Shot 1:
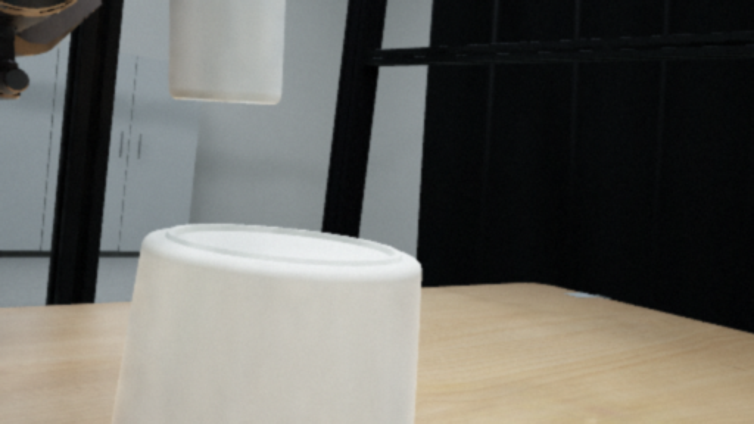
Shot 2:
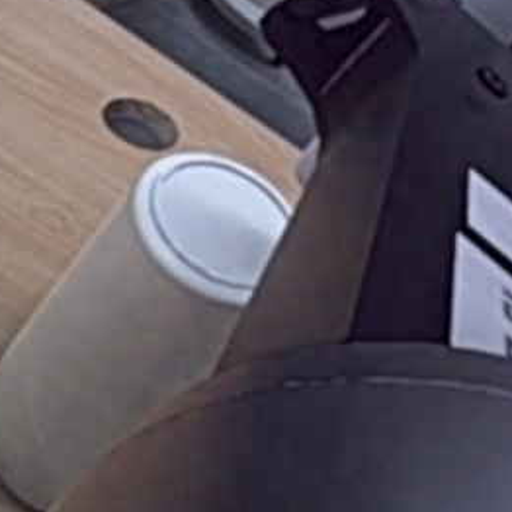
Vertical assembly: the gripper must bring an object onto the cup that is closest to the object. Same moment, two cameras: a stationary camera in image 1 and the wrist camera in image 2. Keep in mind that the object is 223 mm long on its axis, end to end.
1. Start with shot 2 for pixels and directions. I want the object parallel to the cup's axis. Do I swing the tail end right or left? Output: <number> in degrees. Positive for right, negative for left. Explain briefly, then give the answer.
Bottom at (322, 186)
10 mm back along its center line: (341, 165)
If it were straight, that would be at (339, 164)
The difference has a component of 2.8 px right
At about 3.09 px/mm, that's 2.8 / 3.09 = 0.9 mm
Its tail end leans asin(0.9 / 10) = 5° that way, so its bottom points left
Answer: -5
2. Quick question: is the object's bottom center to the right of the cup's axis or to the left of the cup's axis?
right
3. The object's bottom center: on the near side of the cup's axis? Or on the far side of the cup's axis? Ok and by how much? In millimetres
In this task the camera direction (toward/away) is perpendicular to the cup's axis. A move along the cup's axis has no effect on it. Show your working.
Shot 2: bottom at (322, 186), cup at (228, 219)
Shot 1: bottom at (225, 101), cup at (286, 246)
Let g be the gap along the axis, d the offset away from shot 2's camera, and s the offset to the right in shot 2
s ≈ 18.3 mm
In shot 2 it looks 23.9 mm out along the axis: 0.8 g + 0.6 d - 0.03 s = 23.9
In shot 1 it looks 30.5 mm out along the axis: 0.99 g - 0.11 d - 0.07 s = 30.5
Solving: g = 31.9 mm, d = -1.8 mm
Answer: near side, 1.8 mm
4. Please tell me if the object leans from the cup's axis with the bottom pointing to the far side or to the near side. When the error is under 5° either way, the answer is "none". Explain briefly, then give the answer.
If it were straight, the object would be seen about 60° from end-on
It's seen about 62° from end-on
Its tail end leans 62 - 60 = 2° to the far side, so its bottom points to the near side
Answer: none
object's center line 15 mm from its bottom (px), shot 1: (227, 32)
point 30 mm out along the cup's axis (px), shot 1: (299, 120)
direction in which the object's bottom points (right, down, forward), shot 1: [-0.06, 0.99, 0.14]
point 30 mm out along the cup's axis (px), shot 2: (276, 154)
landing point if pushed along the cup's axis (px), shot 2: (269, 255)
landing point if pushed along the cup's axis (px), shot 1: (211, 244)
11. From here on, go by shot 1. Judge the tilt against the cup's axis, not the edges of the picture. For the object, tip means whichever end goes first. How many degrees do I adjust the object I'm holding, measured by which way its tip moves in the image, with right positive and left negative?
-4°
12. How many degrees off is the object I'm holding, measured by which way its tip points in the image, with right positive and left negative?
4°
